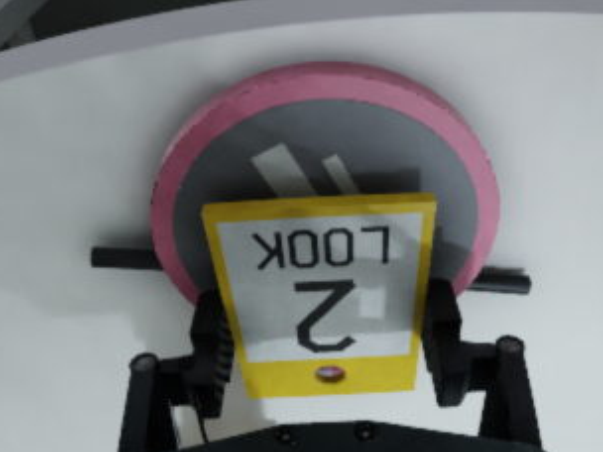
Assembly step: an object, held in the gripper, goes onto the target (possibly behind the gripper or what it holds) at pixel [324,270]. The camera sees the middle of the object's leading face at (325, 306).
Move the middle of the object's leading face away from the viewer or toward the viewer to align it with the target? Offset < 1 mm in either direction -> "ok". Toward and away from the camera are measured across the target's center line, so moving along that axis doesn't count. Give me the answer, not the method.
Toward

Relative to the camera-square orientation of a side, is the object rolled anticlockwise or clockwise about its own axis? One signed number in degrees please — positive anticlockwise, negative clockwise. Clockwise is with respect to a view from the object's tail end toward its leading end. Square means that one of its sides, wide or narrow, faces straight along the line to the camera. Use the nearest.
+1

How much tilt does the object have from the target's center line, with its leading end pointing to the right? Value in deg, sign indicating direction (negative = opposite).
+1

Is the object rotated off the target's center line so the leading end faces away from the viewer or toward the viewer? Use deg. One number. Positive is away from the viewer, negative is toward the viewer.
-1

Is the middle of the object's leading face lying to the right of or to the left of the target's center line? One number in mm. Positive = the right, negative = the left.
-0.3

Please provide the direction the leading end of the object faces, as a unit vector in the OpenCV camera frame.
[-0.04, -0.75, 0.66]

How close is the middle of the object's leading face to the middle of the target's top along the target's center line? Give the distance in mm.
8.4 mm
